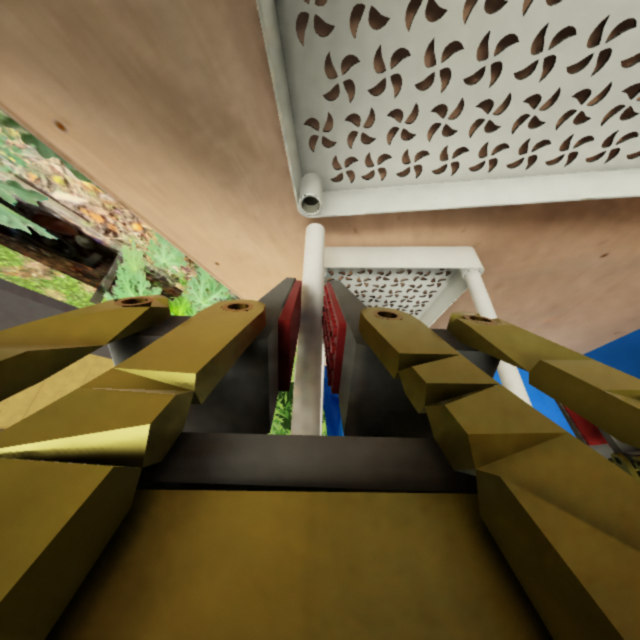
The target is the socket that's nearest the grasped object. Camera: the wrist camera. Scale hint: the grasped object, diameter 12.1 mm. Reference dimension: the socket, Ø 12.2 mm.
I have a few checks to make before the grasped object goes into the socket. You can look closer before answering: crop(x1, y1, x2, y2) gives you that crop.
crop(260, 160, 370, 270)
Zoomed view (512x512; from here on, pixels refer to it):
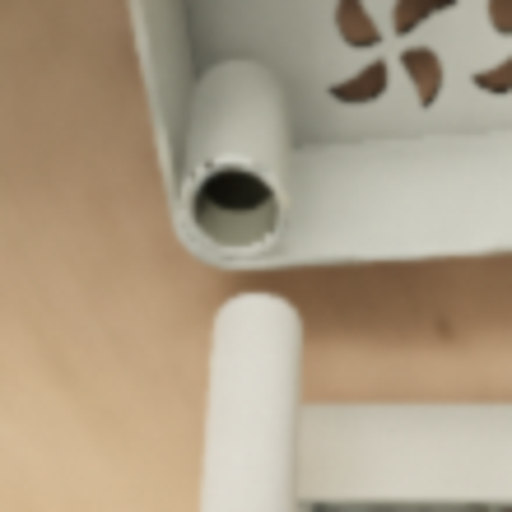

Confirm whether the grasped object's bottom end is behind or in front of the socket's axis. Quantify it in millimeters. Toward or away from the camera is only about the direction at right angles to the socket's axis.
behind, 0.1 mm

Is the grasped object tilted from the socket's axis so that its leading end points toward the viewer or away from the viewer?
toward

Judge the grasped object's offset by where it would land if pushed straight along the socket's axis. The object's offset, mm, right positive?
4.2 mm
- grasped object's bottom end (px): (258, 327)
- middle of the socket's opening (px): (234, 211)
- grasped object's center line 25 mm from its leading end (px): (251, 473)
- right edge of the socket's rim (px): (276, 215)
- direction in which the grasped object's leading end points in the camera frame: [0.03, -0.91, 0.41]
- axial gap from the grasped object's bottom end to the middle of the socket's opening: 24.2 mm
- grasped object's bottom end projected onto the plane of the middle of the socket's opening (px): (263, 214)
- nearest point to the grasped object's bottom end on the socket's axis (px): (227, 325)
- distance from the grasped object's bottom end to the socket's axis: 4.2 mm
